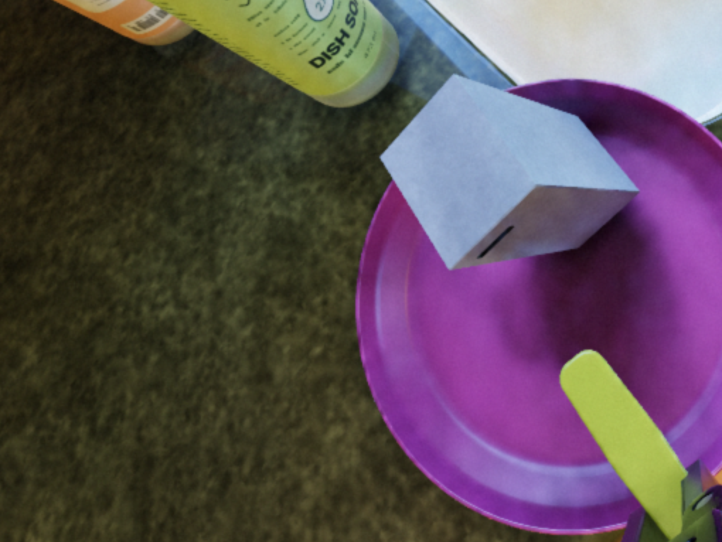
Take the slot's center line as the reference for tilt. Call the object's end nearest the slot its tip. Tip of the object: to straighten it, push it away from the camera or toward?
Away
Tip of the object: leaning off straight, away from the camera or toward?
Toward
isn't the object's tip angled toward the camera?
yes
